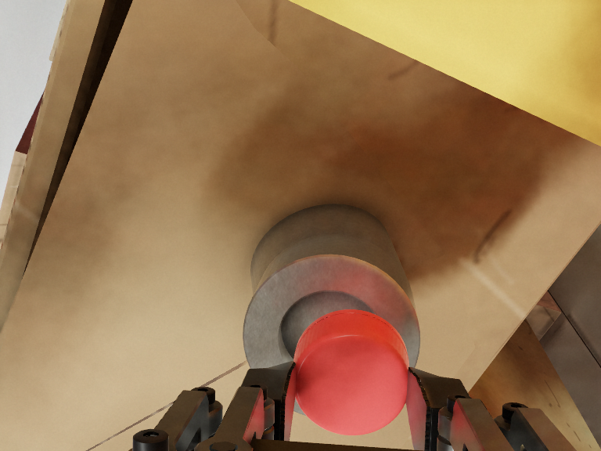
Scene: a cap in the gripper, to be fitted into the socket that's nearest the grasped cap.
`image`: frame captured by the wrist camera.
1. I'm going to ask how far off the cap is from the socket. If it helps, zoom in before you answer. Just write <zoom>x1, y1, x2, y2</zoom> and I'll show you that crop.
<zoom>250, 211, 490, 451</zoom>
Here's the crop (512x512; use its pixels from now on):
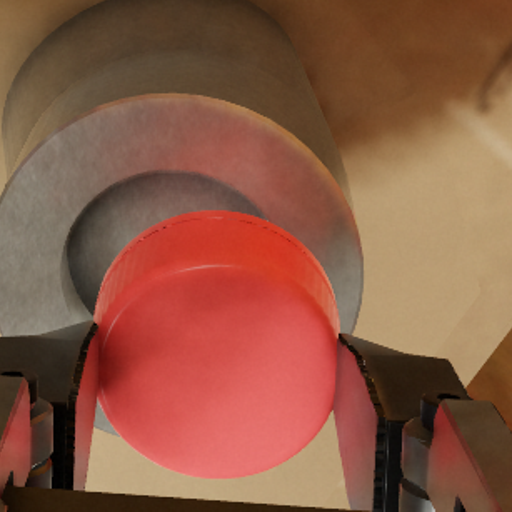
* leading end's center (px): (216, 320)
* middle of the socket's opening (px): (172, 276)
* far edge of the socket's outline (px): (164, 378)
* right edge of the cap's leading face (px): (337, 331)
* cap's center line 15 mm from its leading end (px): (215, 366)
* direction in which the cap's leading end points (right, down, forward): [0.08, -0.28, 0.96]
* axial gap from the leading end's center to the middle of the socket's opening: 29.6 mm
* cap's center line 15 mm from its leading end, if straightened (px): (214, 362)
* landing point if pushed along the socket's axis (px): (218, 251)
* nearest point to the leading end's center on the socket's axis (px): (164, 347)

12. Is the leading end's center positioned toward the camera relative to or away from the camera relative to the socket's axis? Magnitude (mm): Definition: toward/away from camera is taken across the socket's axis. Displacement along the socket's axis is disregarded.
toward, 5.7 mm

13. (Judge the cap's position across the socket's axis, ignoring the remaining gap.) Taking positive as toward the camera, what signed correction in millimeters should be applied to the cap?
-5.7 mm
